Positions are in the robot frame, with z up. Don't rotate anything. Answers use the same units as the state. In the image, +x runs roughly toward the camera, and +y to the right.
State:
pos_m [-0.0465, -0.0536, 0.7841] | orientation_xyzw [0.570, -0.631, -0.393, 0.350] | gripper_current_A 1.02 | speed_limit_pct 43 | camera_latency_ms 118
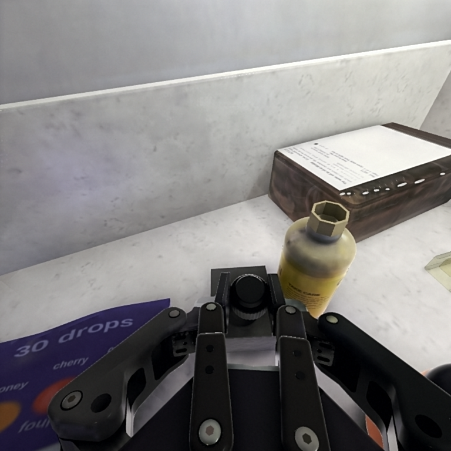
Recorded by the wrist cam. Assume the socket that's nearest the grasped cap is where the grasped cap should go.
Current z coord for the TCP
0.7841
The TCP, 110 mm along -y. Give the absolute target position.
[-0.0465, -0.1636, 0.7841]
